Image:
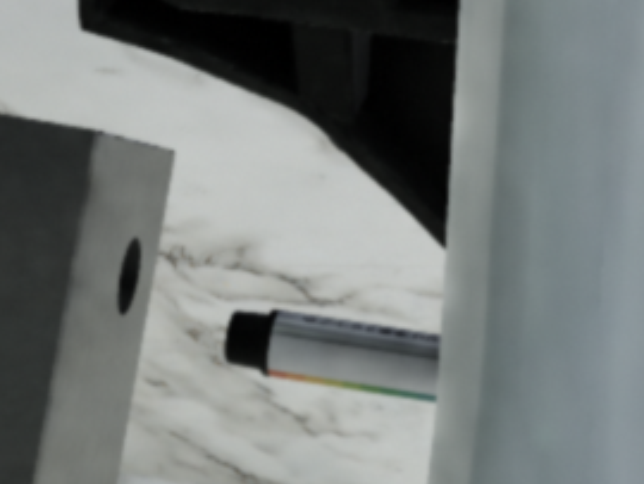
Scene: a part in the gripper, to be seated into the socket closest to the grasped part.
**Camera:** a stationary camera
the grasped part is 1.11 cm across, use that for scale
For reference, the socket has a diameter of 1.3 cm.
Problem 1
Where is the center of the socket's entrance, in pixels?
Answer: (129, 276)
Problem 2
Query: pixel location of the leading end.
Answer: (230, 336)
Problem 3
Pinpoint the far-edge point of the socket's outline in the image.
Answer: (138, 278)
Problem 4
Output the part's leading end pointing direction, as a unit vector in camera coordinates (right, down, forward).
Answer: [-0.96, -0.15, 0.25]
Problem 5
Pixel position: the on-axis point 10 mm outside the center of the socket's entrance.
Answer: (188, 286)
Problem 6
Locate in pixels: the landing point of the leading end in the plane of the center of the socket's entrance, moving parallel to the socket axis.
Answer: (117, 316)
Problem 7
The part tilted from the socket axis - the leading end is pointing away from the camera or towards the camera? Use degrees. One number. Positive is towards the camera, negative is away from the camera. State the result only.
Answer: -0.5
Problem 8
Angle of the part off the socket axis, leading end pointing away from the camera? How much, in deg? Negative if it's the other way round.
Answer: 0.5
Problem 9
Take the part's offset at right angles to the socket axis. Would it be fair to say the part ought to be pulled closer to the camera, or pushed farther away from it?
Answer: pushed
